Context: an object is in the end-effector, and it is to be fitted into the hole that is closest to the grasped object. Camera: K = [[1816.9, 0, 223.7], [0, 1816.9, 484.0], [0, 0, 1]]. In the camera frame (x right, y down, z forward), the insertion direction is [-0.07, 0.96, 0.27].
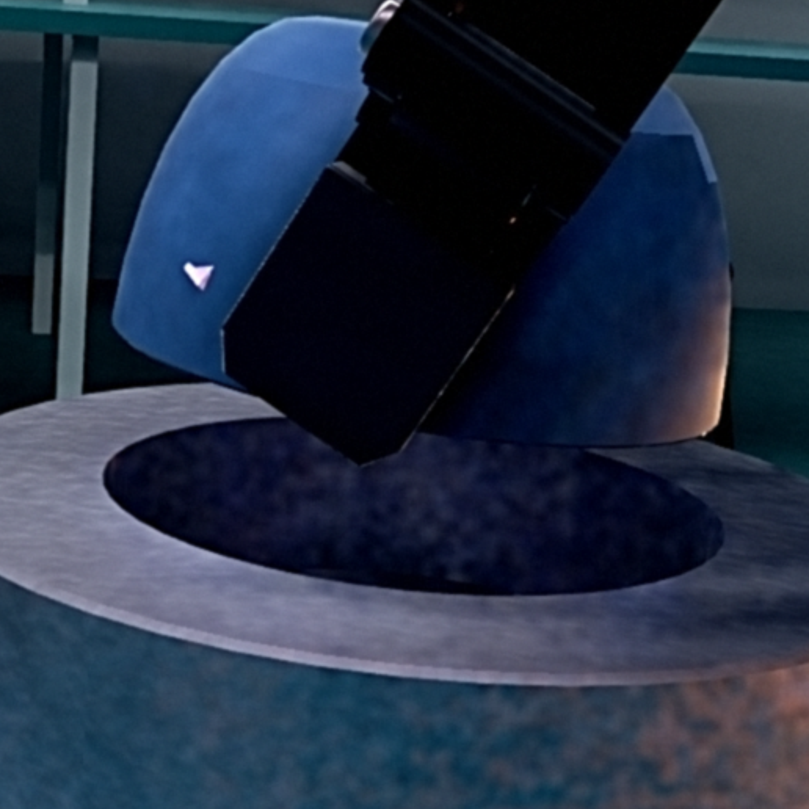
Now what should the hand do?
Swing the object's rear end 4° left, pivoting on its bottom. Move the object 1.1 mm right. Then slide it straight in.
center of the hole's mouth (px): (409, 492)
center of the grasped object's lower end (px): (411, 362)
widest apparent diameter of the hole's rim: 623 px
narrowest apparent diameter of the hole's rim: 170 px
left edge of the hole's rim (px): (107, 462)
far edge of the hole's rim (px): (415, 421)
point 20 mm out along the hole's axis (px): (428, 302)
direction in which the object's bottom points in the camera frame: [-0.14, 0.95, 0.27]
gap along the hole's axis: 13.7 mm
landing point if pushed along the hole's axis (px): (399, 490)
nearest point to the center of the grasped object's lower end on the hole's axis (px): (422, 363)
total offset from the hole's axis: 1.1 mm
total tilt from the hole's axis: 4°
